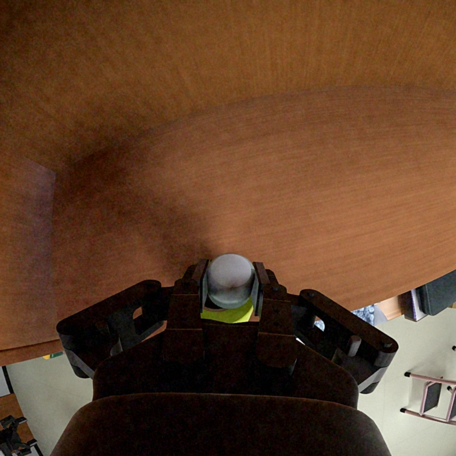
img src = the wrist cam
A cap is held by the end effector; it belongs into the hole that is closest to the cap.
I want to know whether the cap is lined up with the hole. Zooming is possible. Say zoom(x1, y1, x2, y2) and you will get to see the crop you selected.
zoom(190, 240, 300, 350)
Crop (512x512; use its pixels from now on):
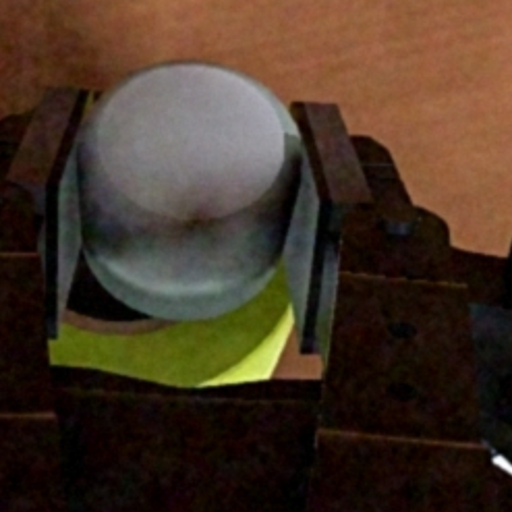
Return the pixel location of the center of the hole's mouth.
[120, 231]
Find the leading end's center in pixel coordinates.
[182, 228]
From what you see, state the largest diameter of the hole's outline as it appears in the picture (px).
204
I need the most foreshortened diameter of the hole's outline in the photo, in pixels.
171
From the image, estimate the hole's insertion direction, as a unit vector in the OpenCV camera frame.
[-0.05, 0.73, 0.68]
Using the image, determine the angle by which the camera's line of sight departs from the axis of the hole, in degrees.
31
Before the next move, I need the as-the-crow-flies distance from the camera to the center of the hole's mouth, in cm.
16.4 cm
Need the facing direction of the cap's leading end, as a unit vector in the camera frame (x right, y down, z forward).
[-0.04, 0.71, 0.70]
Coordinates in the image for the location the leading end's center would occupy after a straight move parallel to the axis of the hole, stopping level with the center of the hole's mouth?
[181, 240]
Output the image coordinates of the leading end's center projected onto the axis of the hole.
[120, 218]
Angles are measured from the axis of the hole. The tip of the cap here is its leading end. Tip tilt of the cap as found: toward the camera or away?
As found, the tip is tilted 2° away from the camera.
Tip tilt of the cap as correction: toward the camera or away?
As correction, the tip should be tilted 2° toward the camera.
